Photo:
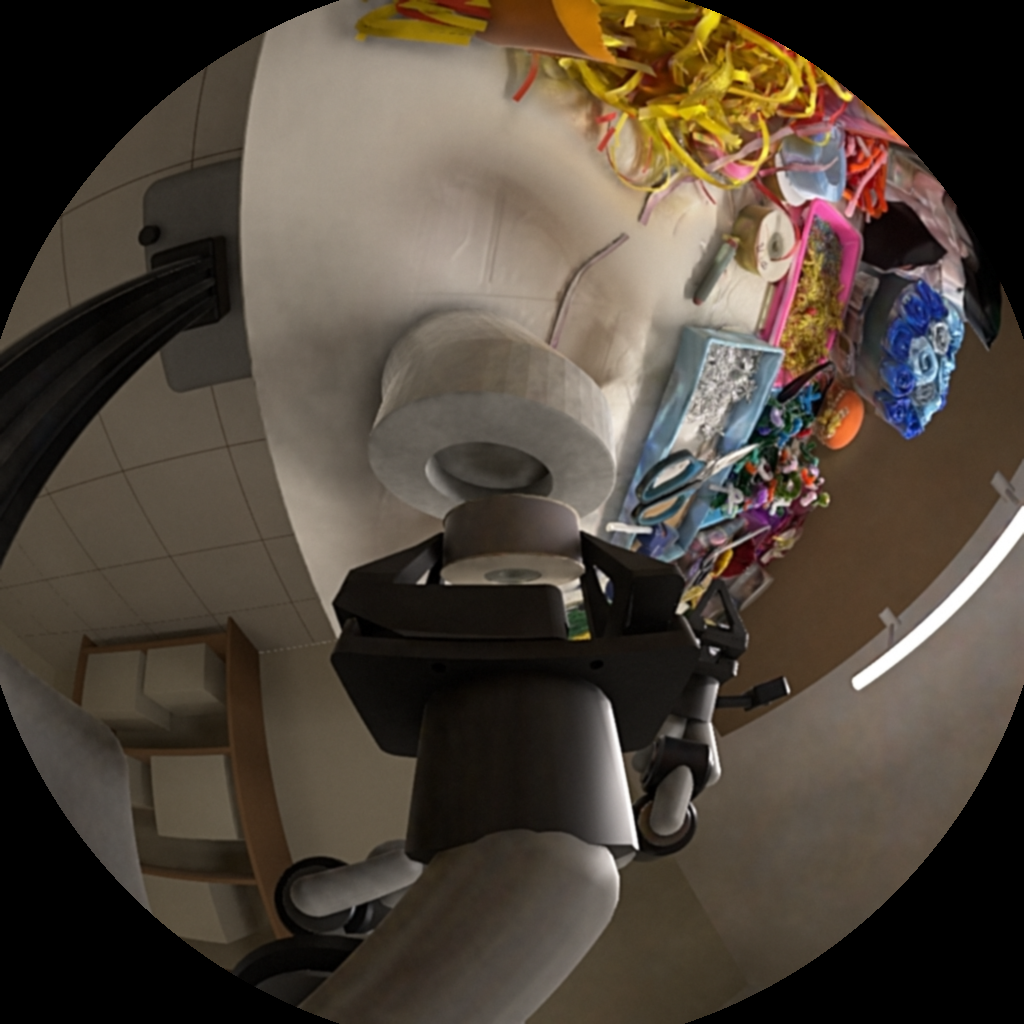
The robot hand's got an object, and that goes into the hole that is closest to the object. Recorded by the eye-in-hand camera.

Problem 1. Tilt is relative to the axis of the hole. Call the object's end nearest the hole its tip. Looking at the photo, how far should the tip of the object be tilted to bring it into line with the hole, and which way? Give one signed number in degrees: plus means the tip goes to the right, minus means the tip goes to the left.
7°
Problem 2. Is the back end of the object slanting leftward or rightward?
It slants rightward.
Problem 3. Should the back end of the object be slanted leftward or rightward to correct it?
It should be slanted leftward.
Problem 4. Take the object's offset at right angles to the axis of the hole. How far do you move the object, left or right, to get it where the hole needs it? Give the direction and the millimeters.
14 mm left
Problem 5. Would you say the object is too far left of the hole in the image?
No
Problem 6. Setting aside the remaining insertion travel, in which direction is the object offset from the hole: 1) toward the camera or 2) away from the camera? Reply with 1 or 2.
1
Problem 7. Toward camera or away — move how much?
5 mm away from the camera.
